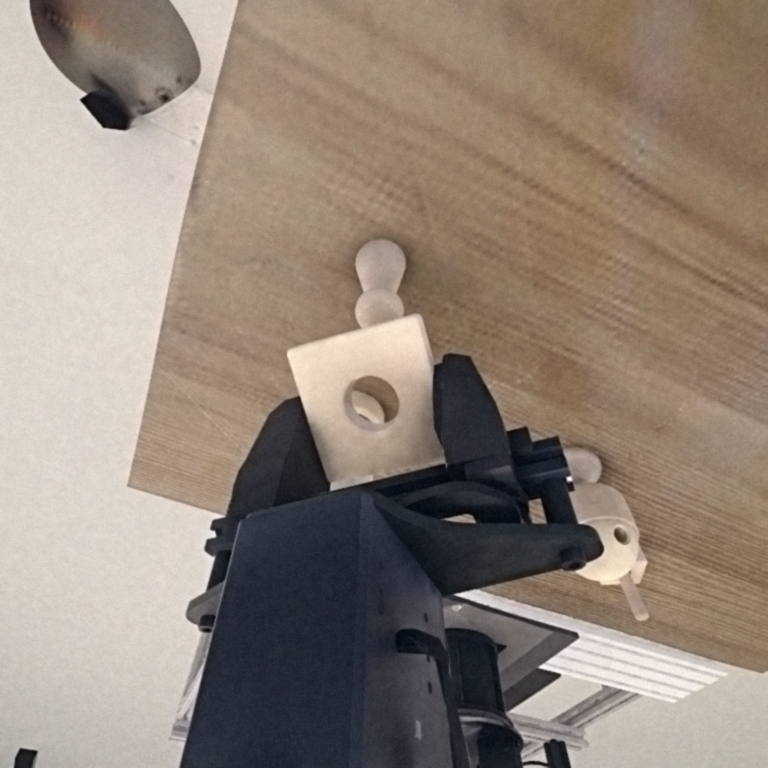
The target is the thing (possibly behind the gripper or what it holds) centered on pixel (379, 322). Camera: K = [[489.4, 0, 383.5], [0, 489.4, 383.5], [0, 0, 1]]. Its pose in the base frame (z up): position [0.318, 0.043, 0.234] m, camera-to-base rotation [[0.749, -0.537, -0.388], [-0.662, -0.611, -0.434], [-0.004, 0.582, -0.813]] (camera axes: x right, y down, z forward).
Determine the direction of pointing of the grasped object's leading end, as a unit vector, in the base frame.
[-0.11, -0.43, -0.89]
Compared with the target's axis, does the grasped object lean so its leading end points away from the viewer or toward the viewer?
Away
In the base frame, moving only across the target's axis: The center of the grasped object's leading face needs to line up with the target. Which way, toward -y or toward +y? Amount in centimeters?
+y, 0.24 cm
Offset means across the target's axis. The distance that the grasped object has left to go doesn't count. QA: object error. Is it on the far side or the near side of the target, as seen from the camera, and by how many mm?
Far side, 3.4 mm
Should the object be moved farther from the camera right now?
No
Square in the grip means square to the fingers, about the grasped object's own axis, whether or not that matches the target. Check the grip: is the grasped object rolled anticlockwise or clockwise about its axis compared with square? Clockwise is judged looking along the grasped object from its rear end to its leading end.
Clockwise
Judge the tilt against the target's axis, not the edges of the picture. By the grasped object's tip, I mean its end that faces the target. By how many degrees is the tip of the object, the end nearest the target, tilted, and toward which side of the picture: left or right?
13° to the right
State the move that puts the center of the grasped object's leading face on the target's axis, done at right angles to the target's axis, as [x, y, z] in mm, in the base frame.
[2.5, 2.4, 0.0]
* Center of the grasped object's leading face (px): (376, 396)
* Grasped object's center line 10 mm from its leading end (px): (369, 404)
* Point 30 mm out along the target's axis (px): (378, 364)
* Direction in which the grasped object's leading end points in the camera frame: [0.21, -0.20, 0.96]
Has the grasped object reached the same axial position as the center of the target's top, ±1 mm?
No
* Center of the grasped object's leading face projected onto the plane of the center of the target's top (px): (378, 330)
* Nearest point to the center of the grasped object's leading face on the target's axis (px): (377, 388)
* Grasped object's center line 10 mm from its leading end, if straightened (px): (376, 416)
